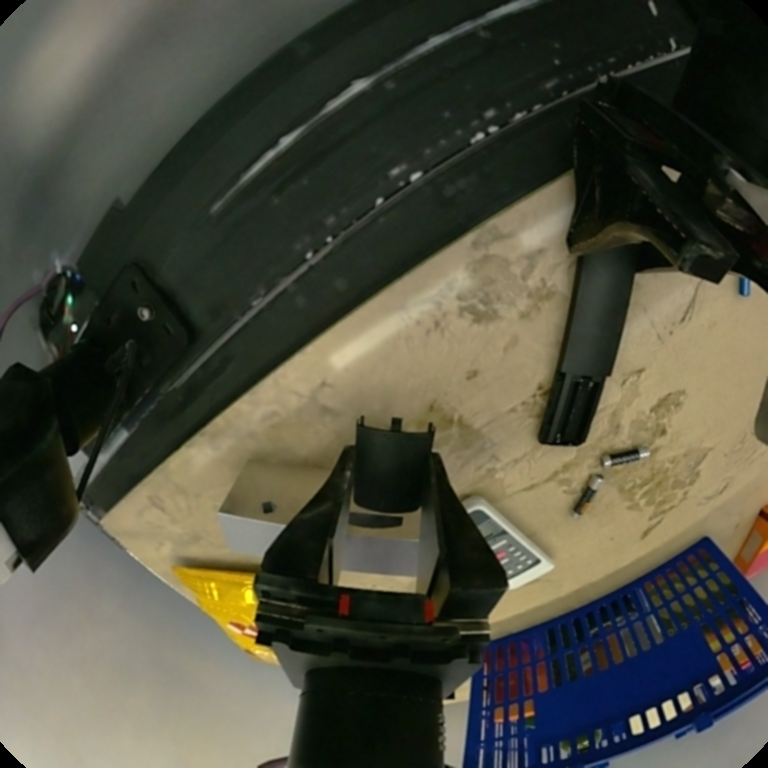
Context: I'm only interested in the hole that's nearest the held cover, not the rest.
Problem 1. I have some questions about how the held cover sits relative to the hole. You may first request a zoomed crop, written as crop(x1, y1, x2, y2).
crop(310, 330, 550, 570)
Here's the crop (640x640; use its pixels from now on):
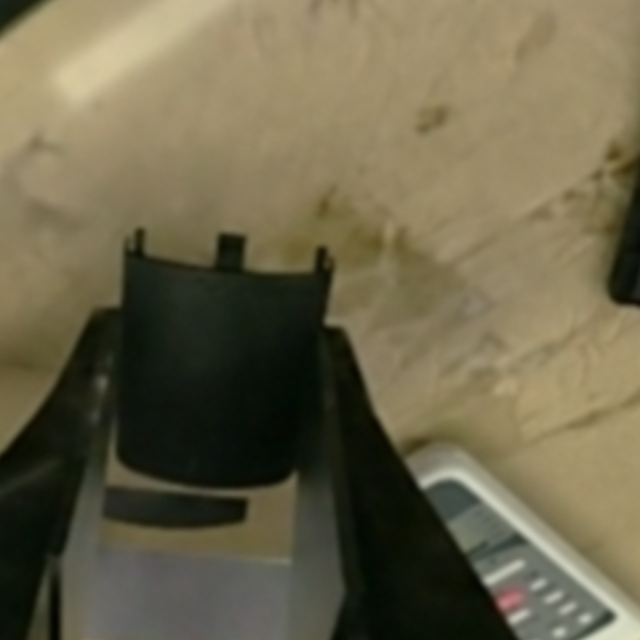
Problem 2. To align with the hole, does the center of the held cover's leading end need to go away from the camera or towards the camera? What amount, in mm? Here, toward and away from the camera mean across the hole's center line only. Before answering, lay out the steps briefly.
Leading end at (202, 479), hole at (157, 508)
Gap along the axis ≈ 20.4 mm
Pushed straight in, it lands at (196, 541)
Its miss has a component of 29.1 px towards the camera
Scale that way ≈ 3.2 px/mm
Offset = 29.1 / 3.2 = 9.1 mm
Final answer: 9.1 mm away
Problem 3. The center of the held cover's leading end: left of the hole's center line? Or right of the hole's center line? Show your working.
Leading end at (202, 479), hole at (157, 508)
Gap along the axis ≈ 20.4 mm
Pushed straight in, it lands at (196, 541)
Its miss has a component of 41.9 px right
Scale that way ≈ 4.39 px/mm
Offset = 41.9 / 4.39 = 9.5 mm
Final answer: right
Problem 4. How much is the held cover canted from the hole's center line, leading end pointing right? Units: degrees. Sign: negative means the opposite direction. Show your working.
Leading end at (202, 479)
50 mm back along its center line: (225, 288)
If it were straight, that would be at (220, 285)
The difference has a component of 5.2 px right
At about 5.53 px/mm, that's 5.2 / 5.53 = 0.9 mm
Its rear end leans asin(0.9 / 50) = 1° that way, so its leading end points left
Final answer: -1
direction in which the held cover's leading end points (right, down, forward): [-0.08, 0.89, 0.45]
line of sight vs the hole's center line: 43°
